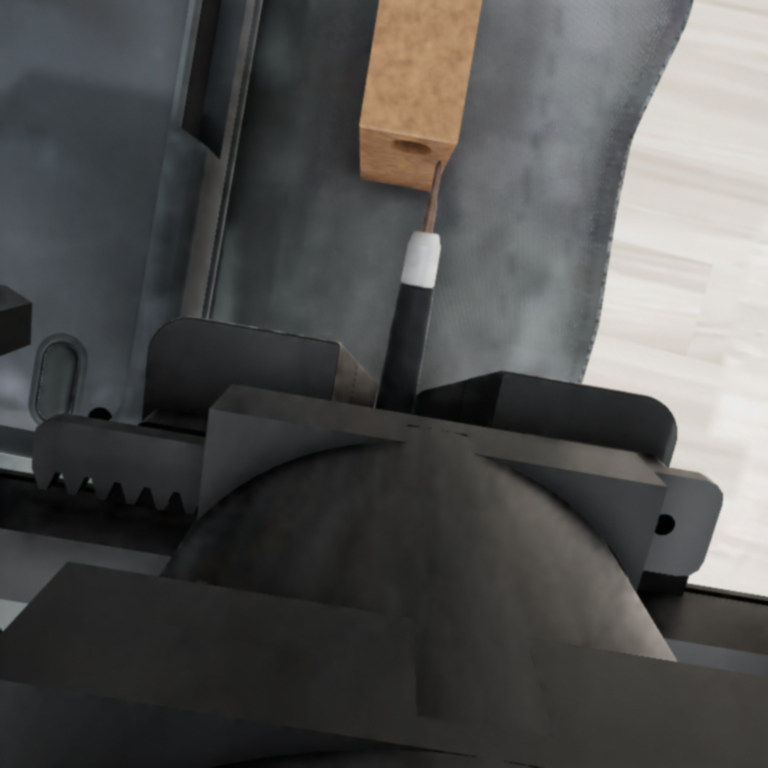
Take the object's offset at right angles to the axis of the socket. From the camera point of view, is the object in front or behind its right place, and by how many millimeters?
Behind, 3.9 mm
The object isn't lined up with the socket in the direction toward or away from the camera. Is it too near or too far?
Too far
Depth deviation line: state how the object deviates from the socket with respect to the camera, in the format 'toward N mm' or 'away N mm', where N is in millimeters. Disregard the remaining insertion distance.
away 3.9 mm
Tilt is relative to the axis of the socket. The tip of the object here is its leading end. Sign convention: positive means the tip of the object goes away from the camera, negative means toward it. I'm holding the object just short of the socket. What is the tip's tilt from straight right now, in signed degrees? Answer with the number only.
-10
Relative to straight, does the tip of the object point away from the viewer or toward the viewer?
toward
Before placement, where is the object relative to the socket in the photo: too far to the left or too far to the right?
It's too far to the right.
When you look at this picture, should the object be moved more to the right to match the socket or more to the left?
left
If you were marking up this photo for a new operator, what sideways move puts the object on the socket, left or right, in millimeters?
Left, 7.1 mm
